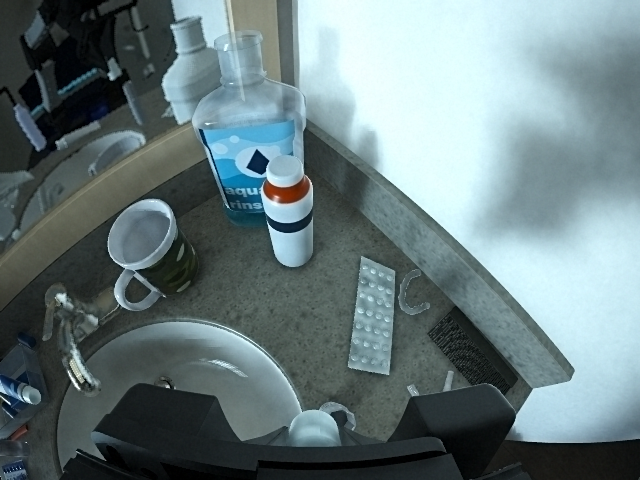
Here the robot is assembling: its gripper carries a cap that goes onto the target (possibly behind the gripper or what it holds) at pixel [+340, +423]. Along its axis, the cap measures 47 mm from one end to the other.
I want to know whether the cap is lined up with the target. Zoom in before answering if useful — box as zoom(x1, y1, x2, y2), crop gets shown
zoom(230, 320, 390, 480)
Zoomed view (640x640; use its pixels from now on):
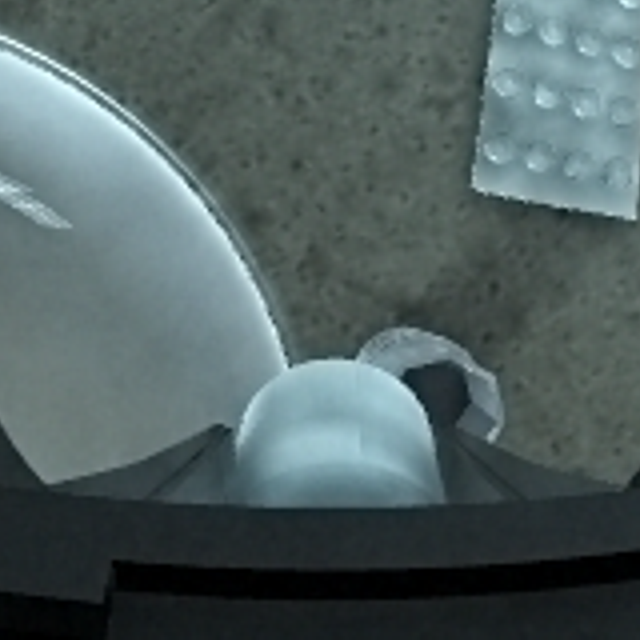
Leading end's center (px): x=335, y=438
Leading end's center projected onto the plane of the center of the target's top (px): x=335, y=418
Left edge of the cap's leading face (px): x=242, y=436

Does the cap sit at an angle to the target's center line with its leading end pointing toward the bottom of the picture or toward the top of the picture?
Up

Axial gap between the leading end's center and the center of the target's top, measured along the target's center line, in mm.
Hard to tell from nearly end-on: about 21 to 44 mm. A side view would help.
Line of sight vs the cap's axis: 22 deg

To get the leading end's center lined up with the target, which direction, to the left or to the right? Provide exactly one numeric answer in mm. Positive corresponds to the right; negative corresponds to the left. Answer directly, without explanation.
+19.4
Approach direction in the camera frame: [-0.02, 0.52, 0.85]
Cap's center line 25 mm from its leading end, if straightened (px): x=335, y=459
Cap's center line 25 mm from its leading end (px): x=335, y=499
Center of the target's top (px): x=440, y=412
